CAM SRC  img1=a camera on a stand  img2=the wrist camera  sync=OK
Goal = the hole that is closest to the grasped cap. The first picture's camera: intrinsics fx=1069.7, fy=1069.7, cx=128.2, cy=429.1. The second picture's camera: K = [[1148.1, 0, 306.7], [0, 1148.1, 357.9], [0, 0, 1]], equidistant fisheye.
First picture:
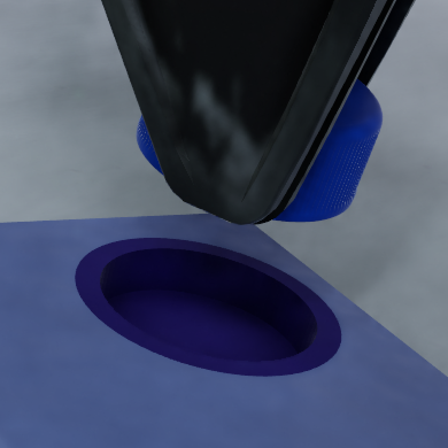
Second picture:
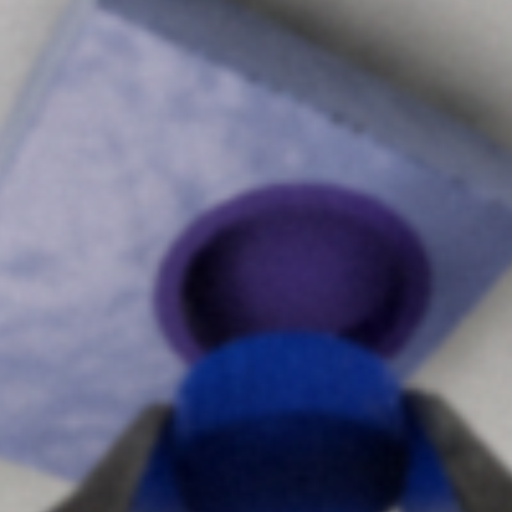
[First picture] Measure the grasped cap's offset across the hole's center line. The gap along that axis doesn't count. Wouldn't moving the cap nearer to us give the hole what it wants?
No
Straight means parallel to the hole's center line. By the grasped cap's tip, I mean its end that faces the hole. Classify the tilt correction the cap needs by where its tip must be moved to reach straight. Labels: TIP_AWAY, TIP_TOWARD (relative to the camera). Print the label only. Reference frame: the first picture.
TIP_TOWARD
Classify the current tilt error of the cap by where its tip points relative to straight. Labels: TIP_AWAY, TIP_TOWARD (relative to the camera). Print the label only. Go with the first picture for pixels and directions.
TIP_AWAY
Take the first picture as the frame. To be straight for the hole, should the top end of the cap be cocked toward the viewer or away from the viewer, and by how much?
Away from the viewer, 5°
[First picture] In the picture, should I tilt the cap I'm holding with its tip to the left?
No
